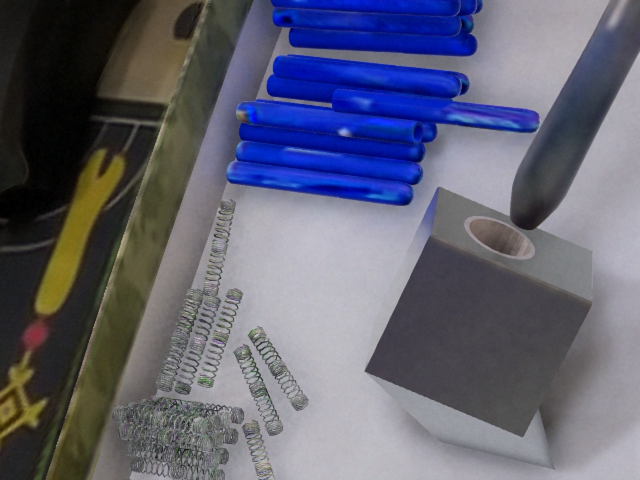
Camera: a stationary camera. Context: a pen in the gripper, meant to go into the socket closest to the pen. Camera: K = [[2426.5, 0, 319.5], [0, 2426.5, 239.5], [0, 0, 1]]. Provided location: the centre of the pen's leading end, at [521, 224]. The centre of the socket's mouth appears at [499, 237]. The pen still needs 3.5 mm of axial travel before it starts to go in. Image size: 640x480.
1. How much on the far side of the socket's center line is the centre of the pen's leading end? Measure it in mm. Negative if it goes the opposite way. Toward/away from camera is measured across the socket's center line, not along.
+4

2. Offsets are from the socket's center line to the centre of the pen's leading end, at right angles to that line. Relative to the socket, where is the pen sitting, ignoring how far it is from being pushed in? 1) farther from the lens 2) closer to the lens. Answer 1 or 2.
1

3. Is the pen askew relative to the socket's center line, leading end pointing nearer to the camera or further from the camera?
Further

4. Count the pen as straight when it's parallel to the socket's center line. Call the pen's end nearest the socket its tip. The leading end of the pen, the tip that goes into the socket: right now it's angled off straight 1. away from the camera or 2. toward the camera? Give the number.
1
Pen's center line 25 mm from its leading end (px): [566, 136]
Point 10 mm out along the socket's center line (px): [517, 202]
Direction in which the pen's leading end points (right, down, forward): [-0.38, 0.81, 0.45]
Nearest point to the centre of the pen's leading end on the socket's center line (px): [506, 224]
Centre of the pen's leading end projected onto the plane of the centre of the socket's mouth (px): [515, 236]
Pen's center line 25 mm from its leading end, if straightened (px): [565, 134]
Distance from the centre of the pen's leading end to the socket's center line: 5 mm
